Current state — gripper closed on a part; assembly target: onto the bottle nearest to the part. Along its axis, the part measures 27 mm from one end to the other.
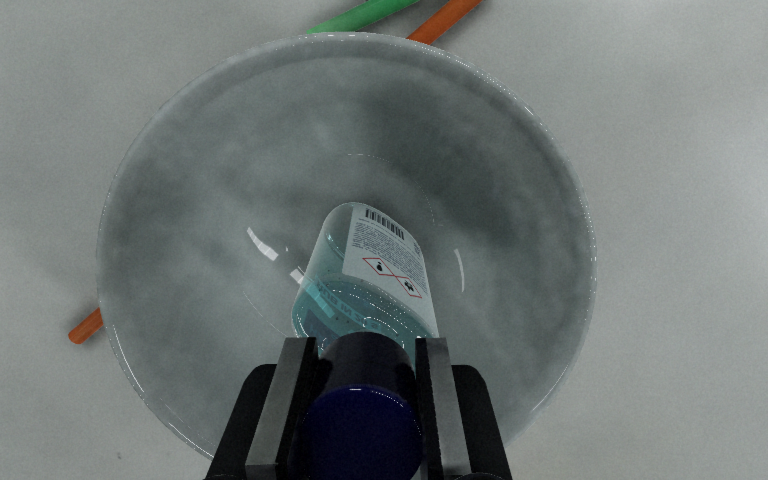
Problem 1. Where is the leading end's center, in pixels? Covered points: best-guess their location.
(364, 377)
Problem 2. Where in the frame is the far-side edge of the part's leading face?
(362, 423)
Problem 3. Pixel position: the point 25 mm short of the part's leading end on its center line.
(359, 442)
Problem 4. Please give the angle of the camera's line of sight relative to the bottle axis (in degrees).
33°
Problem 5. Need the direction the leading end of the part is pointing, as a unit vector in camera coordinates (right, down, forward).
[0.00, -0.21, 0.98]
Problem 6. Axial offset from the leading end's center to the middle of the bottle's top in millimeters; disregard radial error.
22.5 mm
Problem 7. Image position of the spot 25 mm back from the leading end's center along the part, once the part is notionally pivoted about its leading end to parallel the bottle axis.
(359, 457)
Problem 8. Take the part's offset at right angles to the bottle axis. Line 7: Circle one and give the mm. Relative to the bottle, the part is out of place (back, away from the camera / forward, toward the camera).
Forward, toward the camera, 7.4 mm
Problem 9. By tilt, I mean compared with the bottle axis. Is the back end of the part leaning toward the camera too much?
Yes
